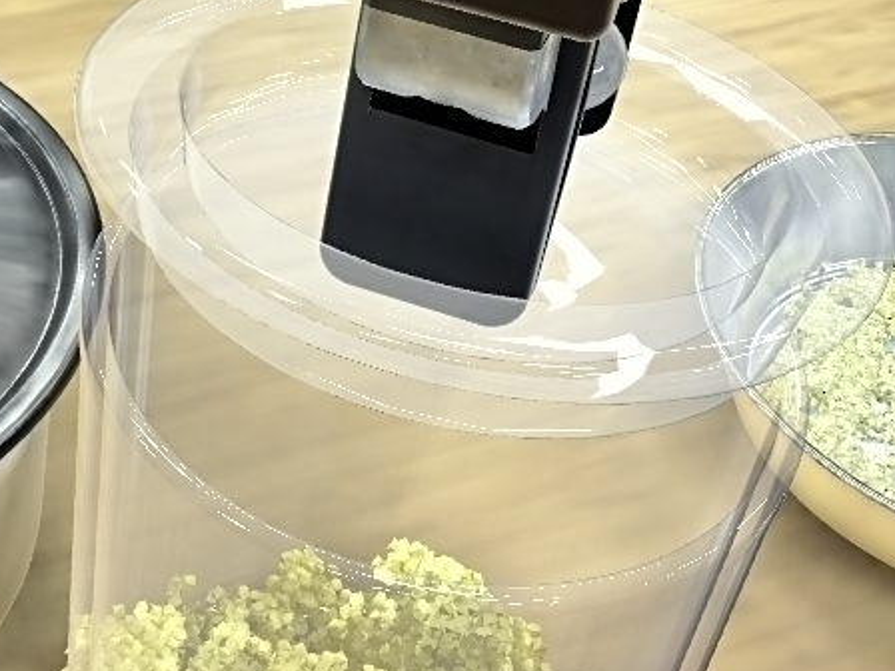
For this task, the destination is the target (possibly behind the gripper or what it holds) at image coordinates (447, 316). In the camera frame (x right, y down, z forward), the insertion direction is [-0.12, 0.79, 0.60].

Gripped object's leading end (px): (461, 239)
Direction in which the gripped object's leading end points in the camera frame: [-0.15, 0.86, 0.49]
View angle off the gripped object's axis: 59°
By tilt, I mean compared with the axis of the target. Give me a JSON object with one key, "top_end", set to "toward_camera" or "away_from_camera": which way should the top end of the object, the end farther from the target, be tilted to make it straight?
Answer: {"top_end": "toward_camera"}
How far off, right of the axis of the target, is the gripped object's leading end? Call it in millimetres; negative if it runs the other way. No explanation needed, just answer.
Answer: 0
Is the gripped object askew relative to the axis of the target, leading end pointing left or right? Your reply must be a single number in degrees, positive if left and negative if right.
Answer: 0
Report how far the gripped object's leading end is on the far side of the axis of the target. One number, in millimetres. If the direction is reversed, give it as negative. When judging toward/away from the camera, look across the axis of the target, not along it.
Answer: 0
